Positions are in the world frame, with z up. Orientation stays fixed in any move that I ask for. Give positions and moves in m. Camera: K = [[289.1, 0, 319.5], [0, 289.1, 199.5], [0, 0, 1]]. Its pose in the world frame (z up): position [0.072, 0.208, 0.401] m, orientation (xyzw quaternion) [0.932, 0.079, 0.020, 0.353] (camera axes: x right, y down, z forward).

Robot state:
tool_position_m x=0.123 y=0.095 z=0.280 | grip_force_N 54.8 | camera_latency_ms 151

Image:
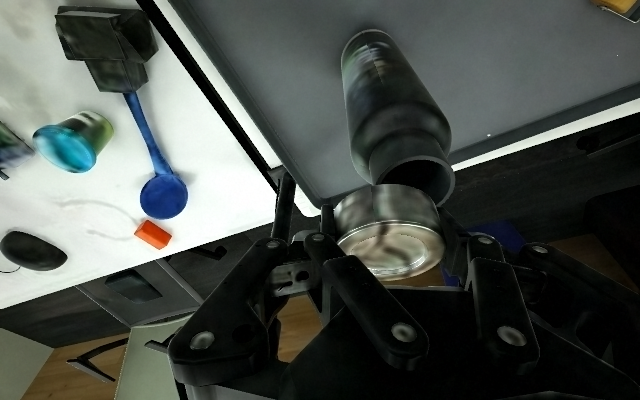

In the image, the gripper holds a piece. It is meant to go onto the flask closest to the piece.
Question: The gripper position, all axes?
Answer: x=0.123 y=0.095 z=0.280
